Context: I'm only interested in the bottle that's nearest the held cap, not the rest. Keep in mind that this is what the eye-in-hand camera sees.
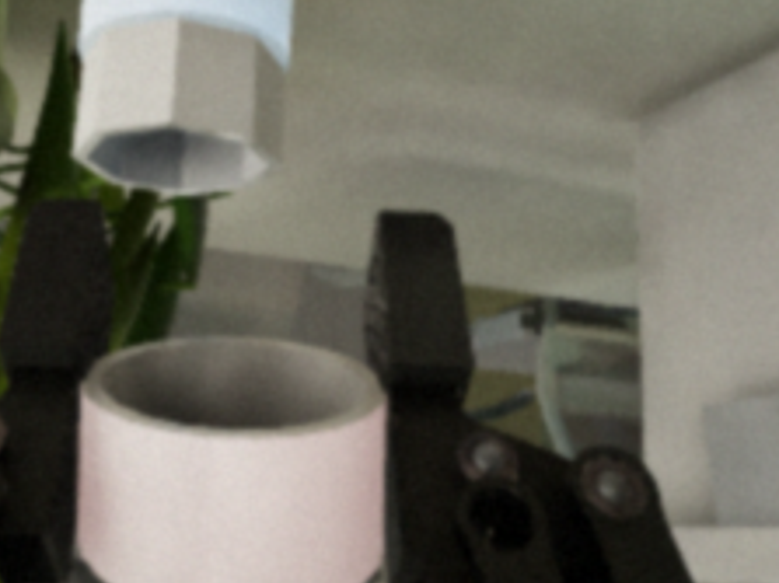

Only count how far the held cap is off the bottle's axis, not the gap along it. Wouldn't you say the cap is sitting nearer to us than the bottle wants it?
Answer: Yes
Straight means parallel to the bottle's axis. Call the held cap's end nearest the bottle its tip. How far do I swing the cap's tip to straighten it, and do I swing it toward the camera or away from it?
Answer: 26.4°, away from the camera
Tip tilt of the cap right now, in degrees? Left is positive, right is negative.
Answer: +1.9°
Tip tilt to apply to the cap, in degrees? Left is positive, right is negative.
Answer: -1.9°
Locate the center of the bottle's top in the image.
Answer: [177, 162]
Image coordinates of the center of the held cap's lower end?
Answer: [233, 380]
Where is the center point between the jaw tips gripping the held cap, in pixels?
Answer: [237, 282]
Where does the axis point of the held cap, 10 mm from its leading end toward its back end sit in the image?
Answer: [231, 481]
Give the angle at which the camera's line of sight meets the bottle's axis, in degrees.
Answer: 70.3
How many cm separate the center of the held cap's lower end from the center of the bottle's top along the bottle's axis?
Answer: 2.56 cm
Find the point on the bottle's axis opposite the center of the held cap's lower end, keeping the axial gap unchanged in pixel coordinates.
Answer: [161, 389]
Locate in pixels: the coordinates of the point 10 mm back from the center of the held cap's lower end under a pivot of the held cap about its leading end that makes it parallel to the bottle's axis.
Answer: [228, 490]
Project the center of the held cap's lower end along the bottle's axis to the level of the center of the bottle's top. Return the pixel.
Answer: [242, 137]
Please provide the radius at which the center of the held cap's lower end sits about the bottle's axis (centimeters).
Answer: 1.17
